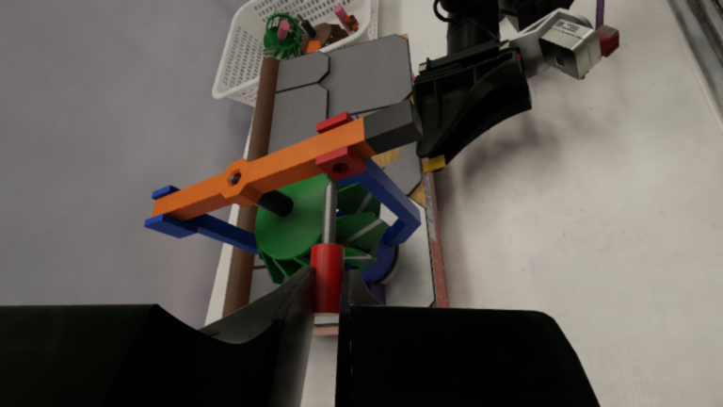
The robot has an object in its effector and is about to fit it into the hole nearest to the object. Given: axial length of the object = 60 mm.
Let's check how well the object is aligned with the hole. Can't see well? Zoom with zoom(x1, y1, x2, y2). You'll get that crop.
zoom(270, 130, 390, 250)
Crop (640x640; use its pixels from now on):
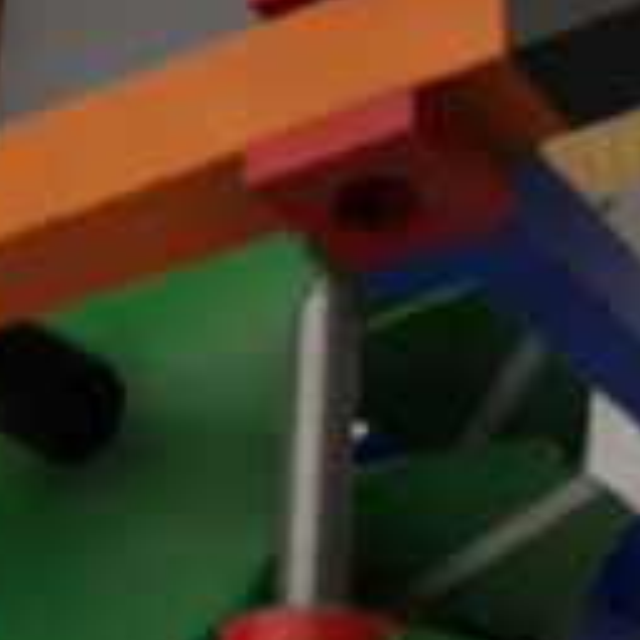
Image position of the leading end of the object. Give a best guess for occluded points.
[325, 283]
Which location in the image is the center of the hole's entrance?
[379, 204]
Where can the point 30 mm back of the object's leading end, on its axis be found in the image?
[311, 607]
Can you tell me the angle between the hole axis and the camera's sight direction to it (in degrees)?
57.4 deg
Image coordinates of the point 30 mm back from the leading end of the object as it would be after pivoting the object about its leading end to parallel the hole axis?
[325, 601]
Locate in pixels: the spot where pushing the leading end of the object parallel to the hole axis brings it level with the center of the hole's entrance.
[325, 199]
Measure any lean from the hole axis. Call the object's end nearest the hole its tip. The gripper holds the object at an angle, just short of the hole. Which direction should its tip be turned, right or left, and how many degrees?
Left, 2.2 degrees
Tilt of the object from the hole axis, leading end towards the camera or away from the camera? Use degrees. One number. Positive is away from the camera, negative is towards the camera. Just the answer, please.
-2.9
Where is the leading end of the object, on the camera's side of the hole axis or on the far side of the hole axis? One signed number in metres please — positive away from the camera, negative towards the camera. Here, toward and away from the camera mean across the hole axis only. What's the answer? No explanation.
-0.0009
